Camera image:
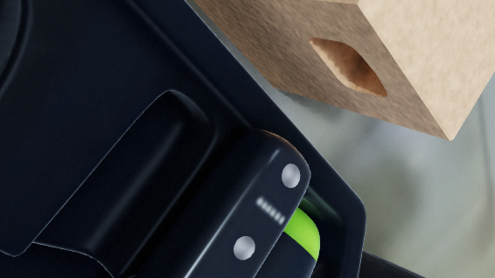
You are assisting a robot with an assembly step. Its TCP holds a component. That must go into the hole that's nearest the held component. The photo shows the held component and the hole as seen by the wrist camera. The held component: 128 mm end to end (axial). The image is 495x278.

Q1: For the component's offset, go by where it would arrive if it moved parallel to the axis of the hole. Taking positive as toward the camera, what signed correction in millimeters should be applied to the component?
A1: -2 mm

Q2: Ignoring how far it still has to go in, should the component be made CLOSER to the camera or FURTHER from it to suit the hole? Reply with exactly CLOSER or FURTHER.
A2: FURTHER

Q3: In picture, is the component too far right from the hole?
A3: No
